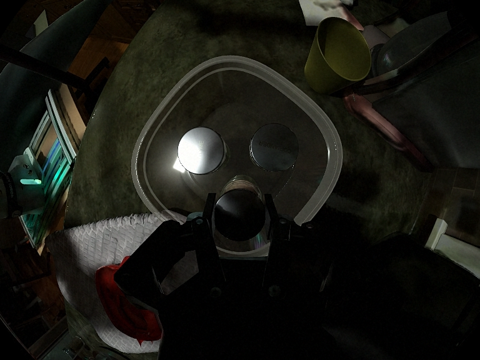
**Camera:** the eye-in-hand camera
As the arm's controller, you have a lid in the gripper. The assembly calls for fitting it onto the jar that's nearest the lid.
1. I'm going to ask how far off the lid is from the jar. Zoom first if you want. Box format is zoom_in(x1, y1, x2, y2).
zoom_in(160, 150, 280, 270)
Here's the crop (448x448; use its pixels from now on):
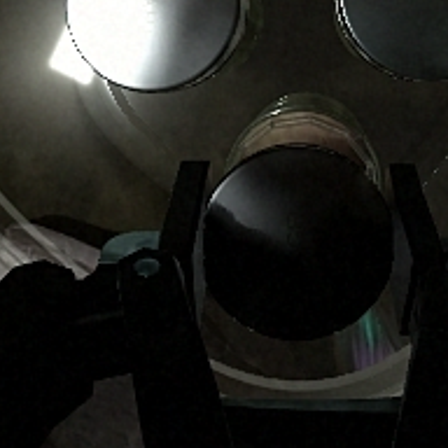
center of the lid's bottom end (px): (296, 237)
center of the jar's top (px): (301, 196)
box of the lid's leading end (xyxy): [203, 143, 390, 327]
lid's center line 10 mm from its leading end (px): (296, 243)
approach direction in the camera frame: [0.03, -0.08, 1.00]
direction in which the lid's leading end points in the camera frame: [0.01, 0.04, 1.00]
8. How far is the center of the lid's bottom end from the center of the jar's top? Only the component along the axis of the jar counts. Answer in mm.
Can't tell exactly when looking along the axis: about 0 to 18 mm. A look from the side would help.
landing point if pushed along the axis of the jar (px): (297, 232)
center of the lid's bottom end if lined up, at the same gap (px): (300, 199)
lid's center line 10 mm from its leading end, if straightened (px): (295, 248)
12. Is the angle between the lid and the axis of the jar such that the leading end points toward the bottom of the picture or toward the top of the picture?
down
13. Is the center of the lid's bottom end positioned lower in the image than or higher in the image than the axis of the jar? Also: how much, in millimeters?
lower, 9.0 mm
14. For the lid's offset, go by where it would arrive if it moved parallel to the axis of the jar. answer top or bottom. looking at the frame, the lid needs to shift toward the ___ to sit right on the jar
top
